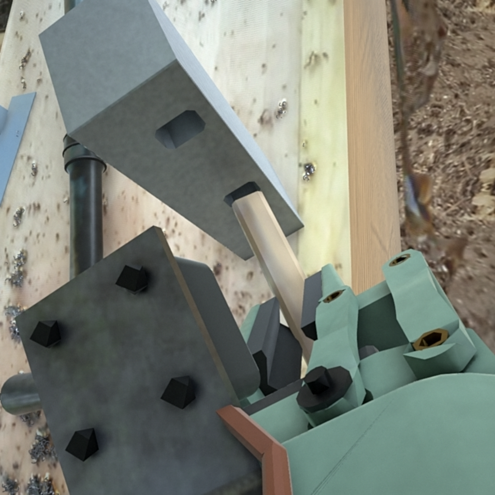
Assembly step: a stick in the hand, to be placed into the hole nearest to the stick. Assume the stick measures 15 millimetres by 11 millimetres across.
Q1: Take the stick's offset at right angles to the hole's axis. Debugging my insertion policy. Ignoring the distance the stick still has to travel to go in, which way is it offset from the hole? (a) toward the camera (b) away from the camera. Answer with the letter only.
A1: a
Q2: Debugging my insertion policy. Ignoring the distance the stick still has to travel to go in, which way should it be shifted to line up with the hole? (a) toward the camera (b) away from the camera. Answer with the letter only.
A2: b
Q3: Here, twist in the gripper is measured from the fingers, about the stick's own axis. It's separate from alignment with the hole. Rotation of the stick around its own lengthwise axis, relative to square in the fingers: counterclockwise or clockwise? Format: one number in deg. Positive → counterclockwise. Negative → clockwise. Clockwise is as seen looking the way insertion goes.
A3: -20
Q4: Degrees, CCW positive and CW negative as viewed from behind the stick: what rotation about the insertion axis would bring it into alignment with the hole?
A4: 16°
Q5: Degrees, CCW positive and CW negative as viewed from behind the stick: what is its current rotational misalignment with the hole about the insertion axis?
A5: -16°
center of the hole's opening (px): [242, 194]
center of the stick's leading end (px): [247, 201]
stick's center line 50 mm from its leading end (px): [293, 294]
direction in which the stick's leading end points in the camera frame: [-0.39, -0.82, 0.42]
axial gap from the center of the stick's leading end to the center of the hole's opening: 7.2 mm
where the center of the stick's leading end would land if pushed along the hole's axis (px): [241, 190]
